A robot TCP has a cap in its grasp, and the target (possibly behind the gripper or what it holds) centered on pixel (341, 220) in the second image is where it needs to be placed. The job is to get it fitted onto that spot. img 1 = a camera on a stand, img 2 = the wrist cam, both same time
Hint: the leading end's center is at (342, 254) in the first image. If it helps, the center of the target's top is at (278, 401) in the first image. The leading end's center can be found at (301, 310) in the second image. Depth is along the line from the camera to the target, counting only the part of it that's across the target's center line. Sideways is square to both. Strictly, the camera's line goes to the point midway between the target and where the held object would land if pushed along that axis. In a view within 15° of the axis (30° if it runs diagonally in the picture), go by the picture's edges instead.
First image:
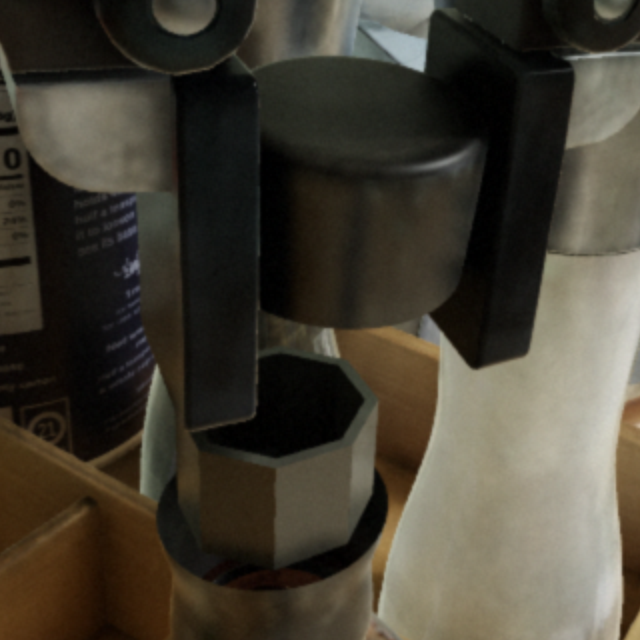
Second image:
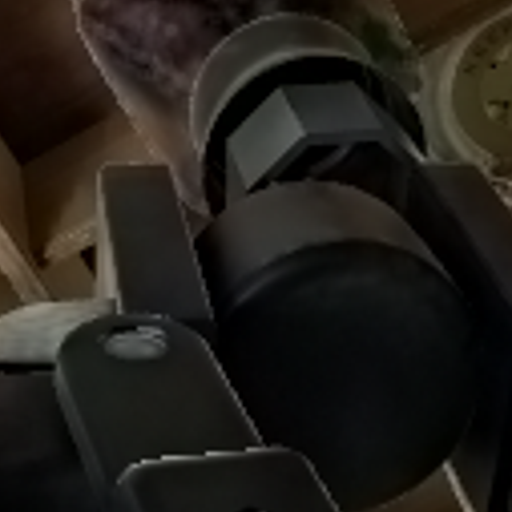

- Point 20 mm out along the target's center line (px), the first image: (281, 245)
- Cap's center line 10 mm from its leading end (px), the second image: (322, 351)
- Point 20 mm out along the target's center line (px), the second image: (386, 307)
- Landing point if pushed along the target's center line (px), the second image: (271, 236)
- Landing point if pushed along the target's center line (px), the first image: (337, 378)
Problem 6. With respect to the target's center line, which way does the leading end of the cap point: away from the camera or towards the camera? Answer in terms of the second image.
Away
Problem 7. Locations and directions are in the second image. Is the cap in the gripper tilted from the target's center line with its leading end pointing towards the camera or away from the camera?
Away
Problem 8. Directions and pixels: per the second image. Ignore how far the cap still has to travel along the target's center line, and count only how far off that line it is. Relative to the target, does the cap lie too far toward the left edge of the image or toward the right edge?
It lies too far toward the left edge.
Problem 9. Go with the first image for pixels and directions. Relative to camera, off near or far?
Far
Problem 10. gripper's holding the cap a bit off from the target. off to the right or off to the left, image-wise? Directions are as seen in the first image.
to the right
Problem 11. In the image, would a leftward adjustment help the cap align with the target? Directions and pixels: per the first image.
Yes
